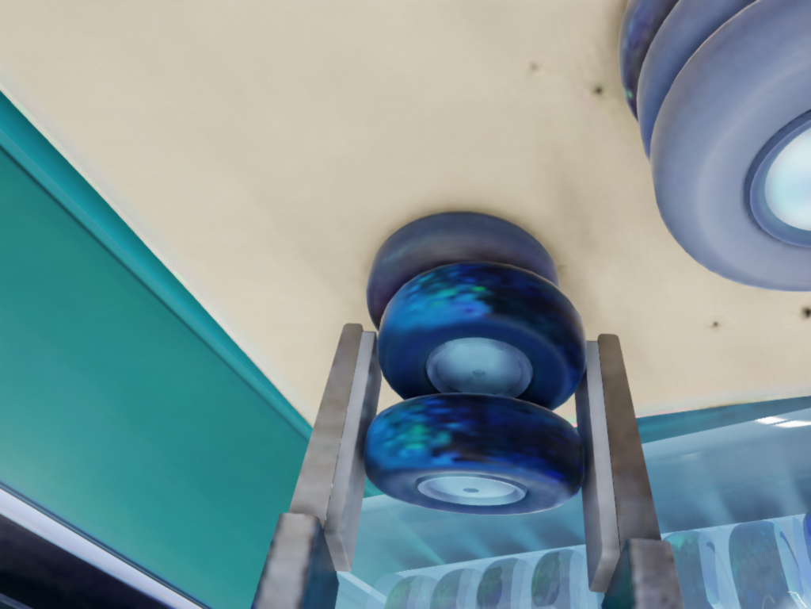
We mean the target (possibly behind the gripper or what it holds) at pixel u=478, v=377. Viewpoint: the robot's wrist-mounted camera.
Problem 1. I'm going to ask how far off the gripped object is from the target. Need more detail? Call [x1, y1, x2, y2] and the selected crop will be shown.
[330, 220, 690, 580]
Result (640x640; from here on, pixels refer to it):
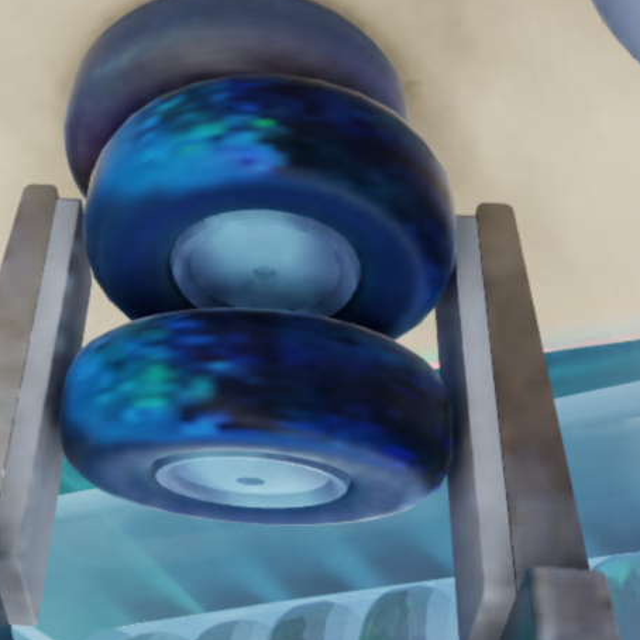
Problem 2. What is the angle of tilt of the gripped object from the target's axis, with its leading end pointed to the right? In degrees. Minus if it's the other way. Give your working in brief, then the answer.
Leading end at (256, 366)
10 mm back along its center line: (252, 450)
If it were straight, that would be at (251, 442)
The difference has a component of 1.7 px to the right
At about 8.96 px/mm, that's 1.7 / 8.96 = 0.2 mm
Its back end leans asin(0.2 / 10) = 1° that way, so its leading end points to the left
Final answer: -1
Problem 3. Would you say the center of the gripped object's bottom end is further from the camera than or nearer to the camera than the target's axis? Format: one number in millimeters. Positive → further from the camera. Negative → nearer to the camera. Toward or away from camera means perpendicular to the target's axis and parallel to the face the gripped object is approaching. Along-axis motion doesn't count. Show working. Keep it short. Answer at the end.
Leading end at (256, 366), target at (264, 280)
Gap along the axis ≈ 6.9 mm
Pushed straight on, it lands at (259, 318)
Its miss has a component of 38.2 px further from the camera
Scale that way ≈ 5.02 px/mm
Offset = 38.2 / 5.02 = 7.6 mm
Final answer: 7.6
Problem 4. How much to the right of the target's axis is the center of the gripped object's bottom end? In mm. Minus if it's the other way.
-0.2
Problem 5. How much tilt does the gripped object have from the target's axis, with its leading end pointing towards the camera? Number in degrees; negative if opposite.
14
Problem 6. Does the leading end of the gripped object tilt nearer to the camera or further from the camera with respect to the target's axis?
nearer
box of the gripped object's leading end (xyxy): [84, 298, 434, 420]
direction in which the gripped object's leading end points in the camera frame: [0.09, -0.87, 0.48]
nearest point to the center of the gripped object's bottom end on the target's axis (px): (260, 328)
